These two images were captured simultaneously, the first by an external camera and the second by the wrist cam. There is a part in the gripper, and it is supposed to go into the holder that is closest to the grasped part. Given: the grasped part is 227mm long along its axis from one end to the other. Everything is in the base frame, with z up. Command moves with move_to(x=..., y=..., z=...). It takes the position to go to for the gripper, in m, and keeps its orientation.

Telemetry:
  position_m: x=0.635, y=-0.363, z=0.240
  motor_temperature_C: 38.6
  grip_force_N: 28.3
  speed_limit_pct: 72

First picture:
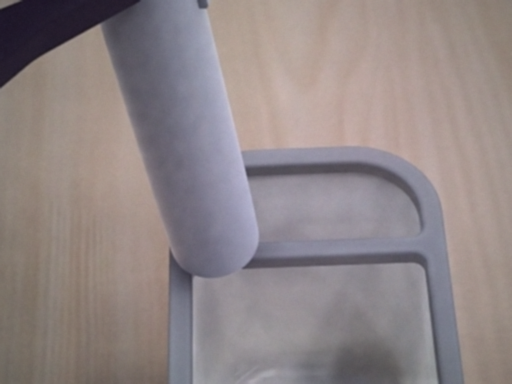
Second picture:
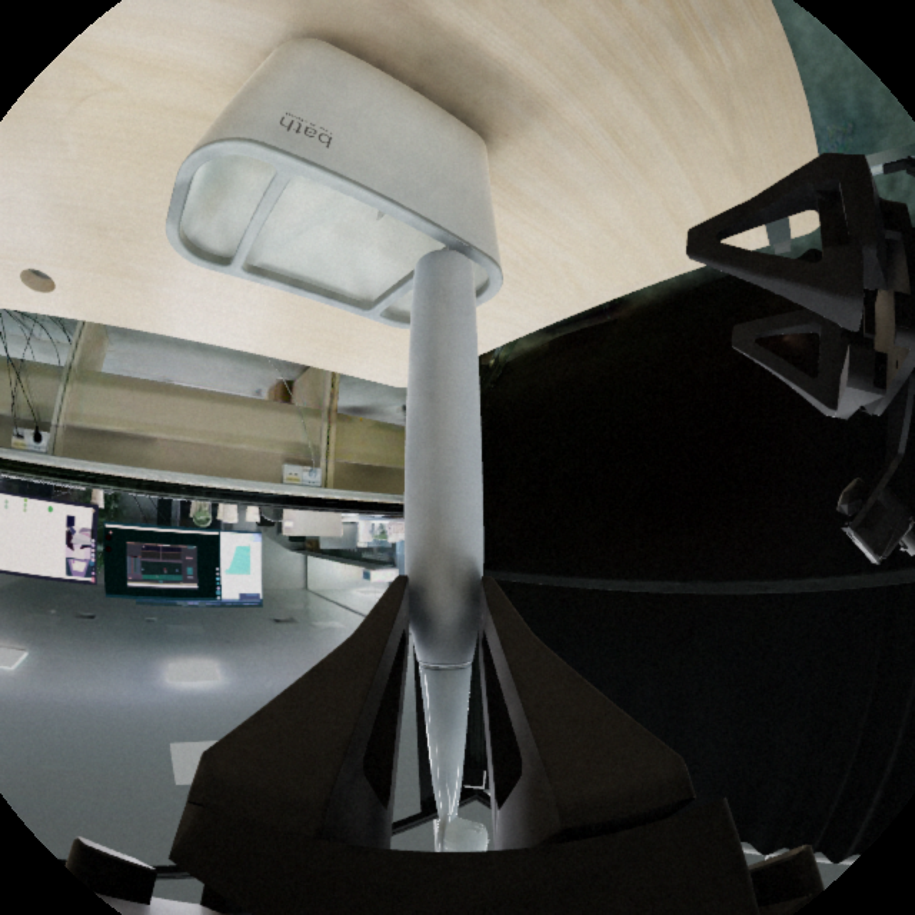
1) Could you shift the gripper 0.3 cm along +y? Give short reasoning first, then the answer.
Now at x=0.635, y=-0.363, z=0.240
Move by x=0.000, y=0.003, z=0.000
x: 0.635 + 0.000 = 0.635
y: -0.363 + 0.003 = -0.360
z: 0.240 + 0.000 = 0.240
Answer: move_to(x=0.635, y=-0.360, z=0.240)
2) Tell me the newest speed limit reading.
72%
